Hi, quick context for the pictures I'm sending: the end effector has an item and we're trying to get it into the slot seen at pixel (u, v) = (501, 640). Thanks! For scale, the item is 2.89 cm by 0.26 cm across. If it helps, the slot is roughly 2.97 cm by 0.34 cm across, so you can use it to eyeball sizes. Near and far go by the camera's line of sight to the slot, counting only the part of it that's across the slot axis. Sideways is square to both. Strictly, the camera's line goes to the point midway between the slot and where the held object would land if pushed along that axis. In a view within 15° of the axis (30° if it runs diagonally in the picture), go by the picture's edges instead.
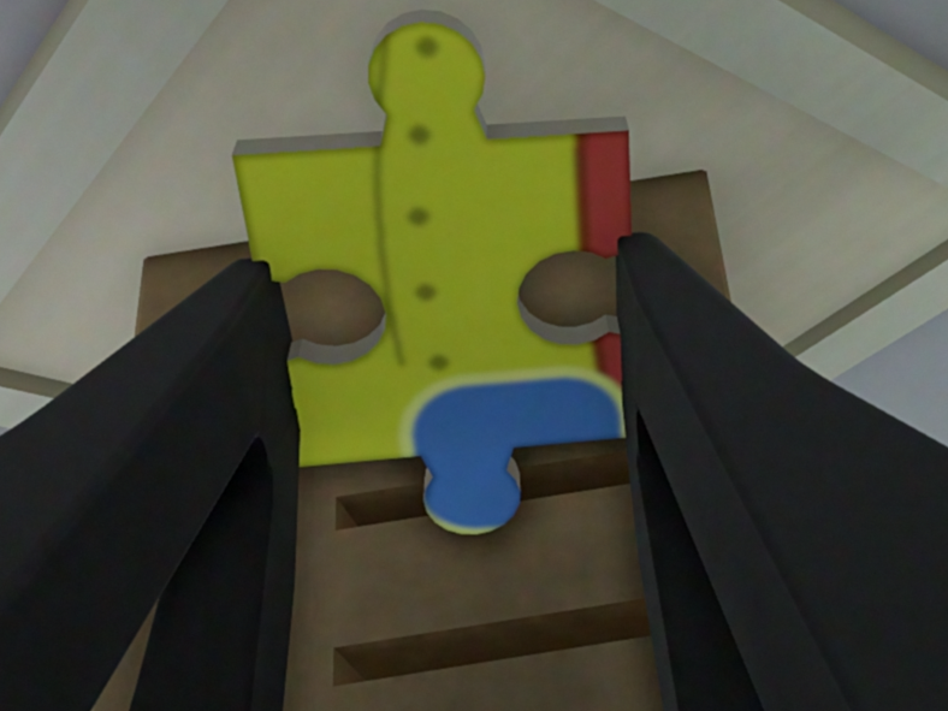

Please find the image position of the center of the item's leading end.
[476, 524]

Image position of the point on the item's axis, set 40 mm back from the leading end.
[431, 113]

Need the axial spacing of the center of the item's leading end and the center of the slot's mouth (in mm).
3.0 mm

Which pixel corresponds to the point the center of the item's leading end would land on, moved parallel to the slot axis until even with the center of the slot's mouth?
[483, 537]

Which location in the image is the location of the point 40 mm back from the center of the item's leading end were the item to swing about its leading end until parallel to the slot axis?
[345, 282]

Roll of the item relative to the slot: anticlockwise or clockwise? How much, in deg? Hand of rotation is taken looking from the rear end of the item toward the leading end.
Anticlockwise, 1°

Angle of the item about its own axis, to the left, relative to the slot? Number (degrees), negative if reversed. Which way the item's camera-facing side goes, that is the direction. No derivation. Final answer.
-1

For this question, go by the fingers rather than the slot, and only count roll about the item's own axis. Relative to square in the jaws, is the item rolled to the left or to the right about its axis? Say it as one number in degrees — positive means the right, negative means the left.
0

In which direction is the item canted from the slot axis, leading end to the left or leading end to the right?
Left

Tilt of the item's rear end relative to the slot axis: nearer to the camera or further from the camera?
Further

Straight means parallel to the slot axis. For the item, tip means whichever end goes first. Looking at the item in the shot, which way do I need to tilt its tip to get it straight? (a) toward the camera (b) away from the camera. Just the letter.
b

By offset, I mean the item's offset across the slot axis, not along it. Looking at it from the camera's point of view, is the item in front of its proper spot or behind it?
behind

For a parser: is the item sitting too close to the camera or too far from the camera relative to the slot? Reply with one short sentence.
It is too far from the camera.
